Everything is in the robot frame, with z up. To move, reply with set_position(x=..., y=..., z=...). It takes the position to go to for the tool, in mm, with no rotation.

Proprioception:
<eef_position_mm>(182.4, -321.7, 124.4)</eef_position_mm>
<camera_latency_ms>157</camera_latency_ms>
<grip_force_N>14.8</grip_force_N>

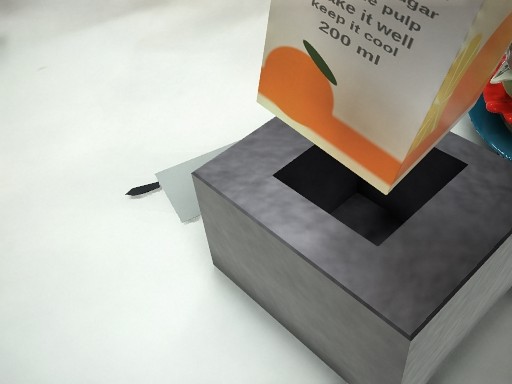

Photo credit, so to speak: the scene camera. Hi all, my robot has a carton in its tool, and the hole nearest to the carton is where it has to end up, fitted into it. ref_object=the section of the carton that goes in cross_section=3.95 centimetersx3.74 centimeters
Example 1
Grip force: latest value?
14.8 N
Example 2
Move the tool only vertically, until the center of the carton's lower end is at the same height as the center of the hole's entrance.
set_position(x=182.4, y=-321.7, z=91.7)
